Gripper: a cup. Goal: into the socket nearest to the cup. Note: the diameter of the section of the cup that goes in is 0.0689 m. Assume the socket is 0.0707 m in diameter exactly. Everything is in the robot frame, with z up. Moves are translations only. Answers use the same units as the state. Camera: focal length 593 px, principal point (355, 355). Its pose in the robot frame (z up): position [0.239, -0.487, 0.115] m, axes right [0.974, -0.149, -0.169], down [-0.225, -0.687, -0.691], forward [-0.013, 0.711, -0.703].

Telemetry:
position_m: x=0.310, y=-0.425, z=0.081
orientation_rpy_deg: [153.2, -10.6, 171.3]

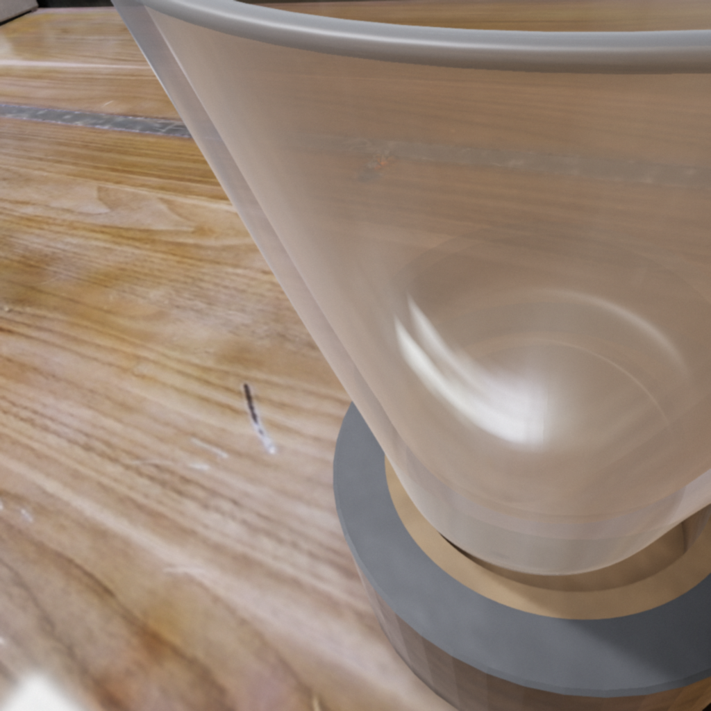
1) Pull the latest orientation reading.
[153.2, -10.6, 171.3]
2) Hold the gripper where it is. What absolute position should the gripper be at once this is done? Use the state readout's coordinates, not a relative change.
x=0.310, y=-0.425, z=0.081
